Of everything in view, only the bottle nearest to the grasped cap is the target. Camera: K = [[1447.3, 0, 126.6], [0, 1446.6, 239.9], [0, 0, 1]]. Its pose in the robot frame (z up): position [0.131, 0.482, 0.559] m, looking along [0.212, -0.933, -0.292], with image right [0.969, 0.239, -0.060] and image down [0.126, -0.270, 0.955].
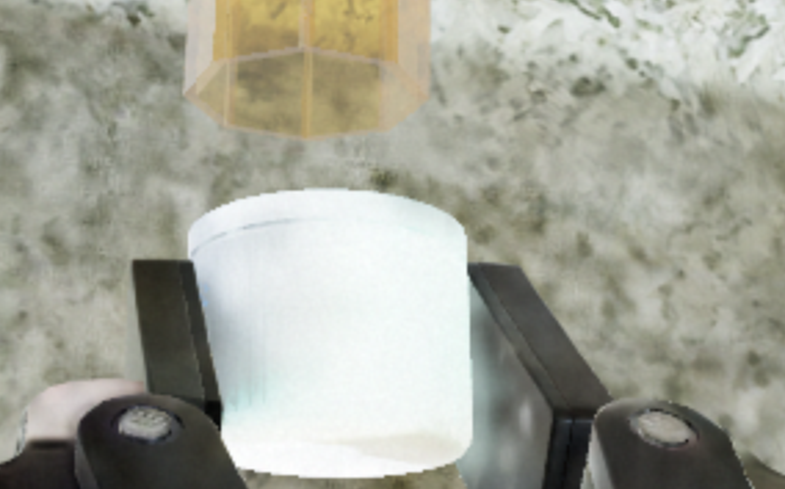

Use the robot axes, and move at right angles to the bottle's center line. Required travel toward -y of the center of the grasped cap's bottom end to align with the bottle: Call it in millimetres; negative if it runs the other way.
-10.4
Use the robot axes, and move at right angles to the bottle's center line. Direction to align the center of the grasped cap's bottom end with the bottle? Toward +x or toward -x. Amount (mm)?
-x, 6.7 mm
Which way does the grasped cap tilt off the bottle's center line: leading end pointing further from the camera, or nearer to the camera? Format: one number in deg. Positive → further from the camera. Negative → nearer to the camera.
4
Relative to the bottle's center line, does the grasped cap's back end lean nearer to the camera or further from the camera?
nearer
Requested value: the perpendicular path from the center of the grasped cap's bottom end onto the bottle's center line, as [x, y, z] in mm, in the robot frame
[-6.7, 10.4, 0.0]
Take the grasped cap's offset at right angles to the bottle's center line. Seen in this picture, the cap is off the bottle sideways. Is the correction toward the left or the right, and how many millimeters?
Toward the left, 2.6 mm
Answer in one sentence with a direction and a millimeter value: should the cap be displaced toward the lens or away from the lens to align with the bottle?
It should be displaced 12.0 mm toward the lens.
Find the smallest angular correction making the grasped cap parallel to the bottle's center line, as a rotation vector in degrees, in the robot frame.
[4, 1, 0]
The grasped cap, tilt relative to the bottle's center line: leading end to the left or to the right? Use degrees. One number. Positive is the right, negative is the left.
-1
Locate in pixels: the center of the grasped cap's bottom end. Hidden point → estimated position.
(324, 240)
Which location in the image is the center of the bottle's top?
(304, 98)
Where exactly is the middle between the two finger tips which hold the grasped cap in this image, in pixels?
(311, 335)
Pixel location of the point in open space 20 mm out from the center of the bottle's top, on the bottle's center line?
(299, 272)
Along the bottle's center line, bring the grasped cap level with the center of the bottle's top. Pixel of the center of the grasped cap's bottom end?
(326, 138)
